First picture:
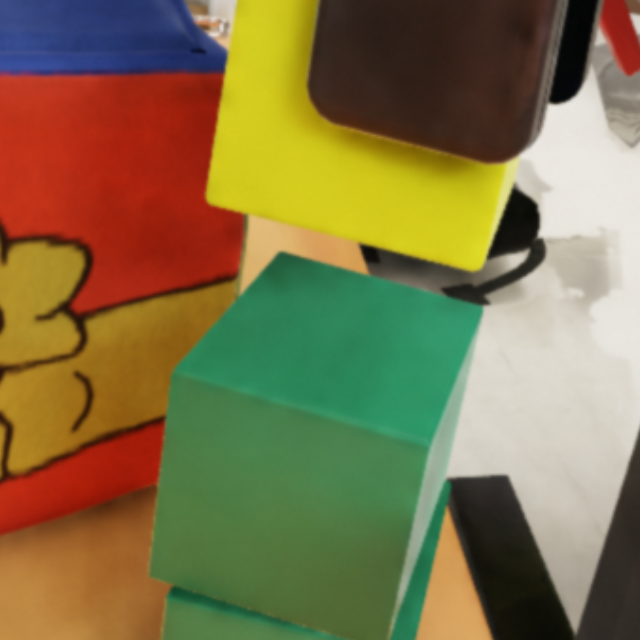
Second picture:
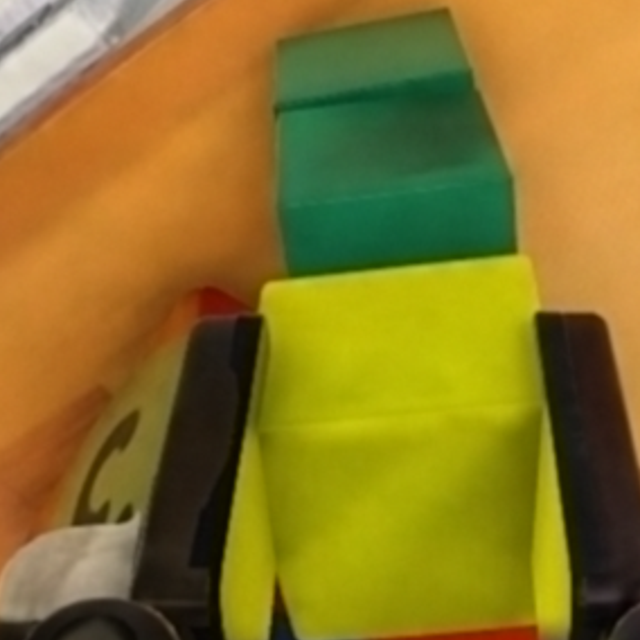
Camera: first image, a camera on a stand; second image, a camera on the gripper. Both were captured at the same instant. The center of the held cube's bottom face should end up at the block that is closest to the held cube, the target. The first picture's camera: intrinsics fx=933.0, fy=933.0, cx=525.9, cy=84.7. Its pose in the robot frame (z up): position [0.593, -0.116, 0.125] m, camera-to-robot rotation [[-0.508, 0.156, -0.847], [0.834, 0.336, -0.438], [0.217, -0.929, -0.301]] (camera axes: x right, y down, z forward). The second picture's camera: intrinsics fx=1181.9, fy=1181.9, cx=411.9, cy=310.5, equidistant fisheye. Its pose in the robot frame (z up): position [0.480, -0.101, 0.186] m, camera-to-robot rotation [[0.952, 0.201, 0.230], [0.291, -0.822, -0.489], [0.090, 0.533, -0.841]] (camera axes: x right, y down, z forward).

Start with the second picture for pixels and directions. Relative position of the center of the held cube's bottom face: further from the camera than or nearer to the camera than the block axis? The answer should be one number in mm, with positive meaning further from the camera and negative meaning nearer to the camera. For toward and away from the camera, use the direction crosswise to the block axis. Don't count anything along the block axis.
-0.5
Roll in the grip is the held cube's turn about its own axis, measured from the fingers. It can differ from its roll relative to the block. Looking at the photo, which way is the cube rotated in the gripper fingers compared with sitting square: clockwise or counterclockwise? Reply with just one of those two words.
counterclockwise
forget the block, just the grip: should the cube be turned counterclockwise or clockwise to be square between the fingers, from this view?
clockwise
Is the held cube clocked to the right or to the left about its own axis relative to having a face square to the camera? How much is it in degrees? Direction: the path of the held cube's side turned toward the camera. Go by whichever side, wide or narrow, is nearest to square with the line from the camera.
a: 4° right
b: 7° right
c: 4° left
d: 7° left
d
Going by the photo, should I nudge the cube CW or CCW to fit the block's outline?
Nudge it 2° CW.
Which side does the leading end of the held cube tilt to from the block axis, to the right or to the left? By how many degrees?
5° right
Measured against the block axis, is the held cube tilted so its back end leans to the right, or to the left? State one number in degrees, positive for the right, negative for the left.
-5
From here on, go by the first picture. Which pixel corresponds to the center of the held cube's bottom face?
(376, 196)
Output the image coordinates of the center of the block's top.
(345, 332)
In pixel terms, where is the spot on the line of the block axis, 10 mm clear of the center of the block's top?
(358, 260)
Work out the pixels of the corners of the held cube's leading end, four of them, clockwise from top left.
(200, 205), (298, 134), (512, 189), (479, 278)
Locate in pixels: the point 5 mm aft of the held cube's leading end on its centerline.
(384, 155)
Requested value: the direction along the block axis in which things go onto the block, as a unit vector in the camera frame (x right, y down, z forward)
[-0.22, 0.93, 0.30]
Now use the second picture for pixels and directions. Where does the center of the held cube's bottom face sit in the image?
(413, 373)
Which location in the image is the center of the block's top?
(406, 293)
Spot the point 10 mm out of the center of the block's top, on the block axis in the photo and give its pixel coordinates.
(413, 336)
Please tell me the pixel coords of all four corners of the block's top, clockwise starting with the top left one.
(273, 205), (516, 175), (526, 372), (307, 400)
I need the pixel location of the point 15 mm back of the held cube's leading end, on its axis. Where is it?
(412, 459)
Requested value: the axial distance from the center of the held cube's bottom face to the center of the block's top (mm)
18.2
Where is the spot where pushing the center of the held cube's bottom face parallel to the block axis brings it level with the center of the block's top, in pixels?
(400, 290)
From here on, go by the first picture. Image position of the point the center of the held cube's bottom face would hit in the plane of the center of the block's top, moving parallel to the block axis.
(351, 330)
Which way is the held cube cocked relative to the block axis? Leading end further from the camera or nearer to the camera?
nearer
